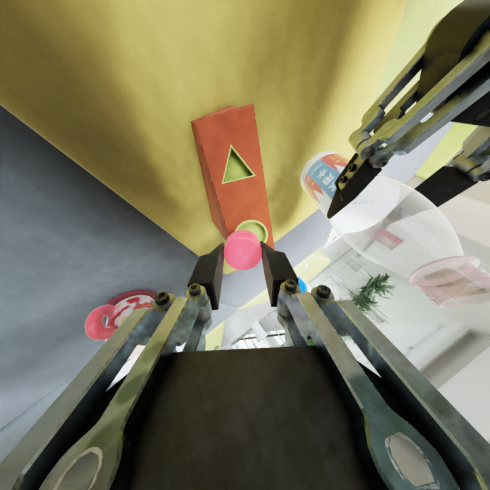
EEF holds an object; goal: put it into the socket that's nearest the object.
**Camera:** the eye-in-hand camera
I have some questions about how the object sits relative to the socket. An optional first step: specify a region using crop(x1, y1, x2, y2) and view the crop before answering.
crop(200, 180, 300, 280)
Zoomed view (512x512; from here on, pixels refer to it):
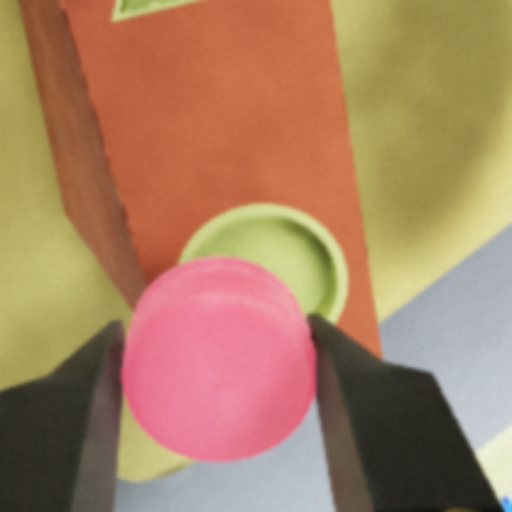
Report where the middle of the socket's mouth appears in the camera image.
(261, 288)
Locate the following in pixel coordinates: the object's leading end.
(218, 337)
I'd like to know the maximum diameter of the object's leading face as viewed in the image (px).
175 px
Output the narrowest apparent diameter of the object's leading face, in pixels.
156 px
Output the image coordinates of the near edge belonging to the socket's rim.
(255, 214)
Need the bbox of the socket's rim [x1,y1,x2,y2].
[185, 214, 337, 355]
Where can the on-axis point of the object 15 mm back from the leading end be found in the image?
(220, 378)
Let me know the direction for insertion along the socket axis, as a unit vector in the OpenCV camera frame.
[-0.02, -0.45, 0.89]
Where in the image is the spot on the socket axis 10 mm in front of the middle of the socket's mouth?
(264, 306)
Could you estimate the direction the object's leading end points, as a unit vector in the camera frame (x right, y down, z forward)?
[-0.04, -0.44, 0.90]
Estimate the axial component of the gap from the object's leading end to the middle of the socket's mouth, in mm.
37 mm
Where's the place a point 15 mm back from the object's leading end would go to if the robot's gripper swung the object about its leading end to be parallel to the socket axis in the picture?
(219, 379)
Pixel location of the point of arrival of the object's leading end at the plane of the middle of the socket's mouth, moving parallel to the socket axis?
(216, 263)
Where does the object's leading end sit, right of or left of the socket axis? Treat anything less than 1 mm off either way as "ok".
Left
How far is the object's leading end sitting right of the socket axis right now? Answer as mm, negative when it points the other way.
-10
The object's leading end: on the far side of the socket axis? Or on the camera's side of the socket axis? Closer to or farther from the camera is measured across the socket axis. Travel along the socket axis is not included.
Camera's side
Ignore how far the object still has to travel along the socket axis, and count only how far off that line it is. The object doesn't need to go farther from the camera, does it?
Yes, it does.
